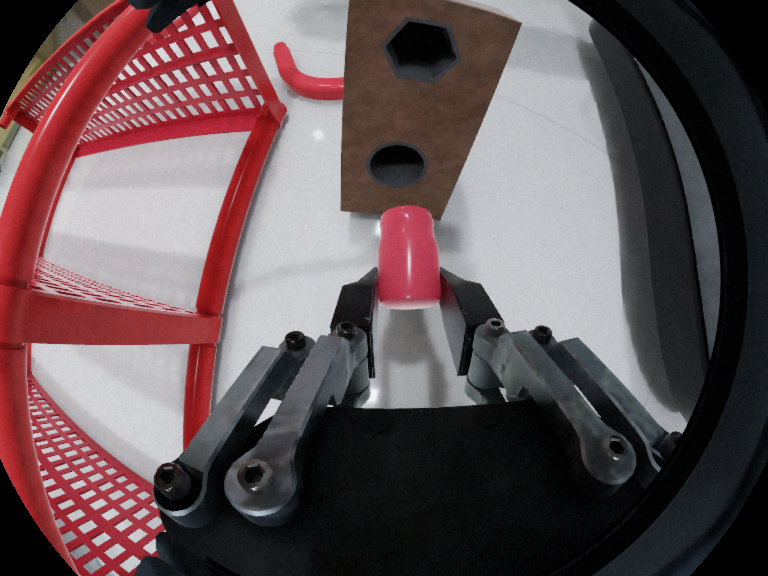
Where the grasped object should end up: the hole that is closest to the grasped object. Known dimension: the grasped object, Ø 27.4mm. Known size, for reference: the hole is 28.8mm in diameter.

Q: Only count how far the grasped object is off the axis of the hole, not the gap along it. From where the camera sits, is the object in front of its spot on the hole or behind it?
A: behind
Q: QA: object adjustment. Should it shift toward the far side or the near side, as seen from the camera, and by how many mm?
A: Near side, 3.2 mm
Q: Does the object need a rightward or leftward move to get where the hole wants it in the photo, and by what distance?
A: Leftward, 3.8 mm
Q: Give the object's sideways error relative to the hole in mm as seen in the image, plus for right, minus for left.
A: +3.8 mm
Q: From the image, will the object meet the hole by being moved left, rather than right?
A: Yes
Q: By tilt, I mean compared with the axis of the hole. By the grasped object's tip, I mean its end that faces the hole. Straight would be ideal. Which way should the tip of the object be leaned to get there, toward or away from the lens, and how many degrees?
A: Away from the lens, 14°
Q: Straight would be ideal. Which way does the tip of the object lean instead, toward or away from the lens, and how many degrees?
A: Toward the lens, 14°
